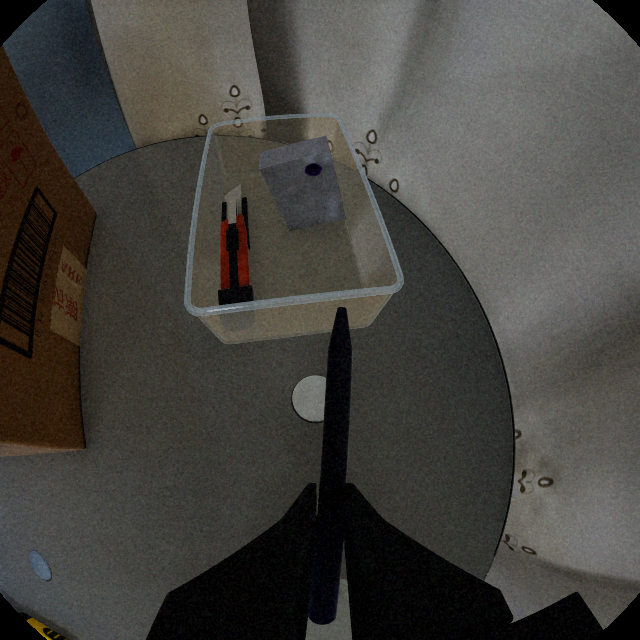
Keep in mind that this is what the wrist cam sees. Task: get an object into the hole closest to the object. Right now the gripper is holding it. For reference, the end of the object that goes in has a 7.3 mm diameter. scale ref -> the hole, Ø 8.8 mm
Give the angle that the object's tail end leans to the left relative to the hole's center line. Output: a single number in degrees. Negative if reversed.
9
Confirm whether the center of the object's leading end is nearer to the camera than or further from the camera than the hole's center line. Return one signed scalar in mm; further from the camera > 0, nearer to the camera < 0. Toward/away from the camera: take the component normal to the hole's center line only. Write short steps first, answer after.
Leading end at (341, 306), hole at (313, 169)
Gap along the axis ≈ 92.8 mm
Pushed straight in, it lands at (320, 167)
Its miss has a component of 0.9 px nearer to the camera
Scale that way ≈ 1.26 px/mm
Offset = 0.9 / 1.26 = 0.7 mm
Final answer: -0.7
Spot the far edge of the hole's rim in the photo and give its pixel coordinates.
(314, 175)
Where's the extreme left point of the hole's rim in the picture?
(306, 170)
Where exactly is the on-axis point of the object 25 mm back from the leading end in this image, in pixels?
(339, 364)
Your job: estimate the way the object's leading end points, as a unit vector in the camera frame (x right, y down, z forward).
[0.06, -0.93, 0.36]
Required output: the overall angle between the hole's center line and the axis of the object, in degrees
9
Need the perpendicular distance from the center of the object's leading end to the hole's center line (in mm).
4.7
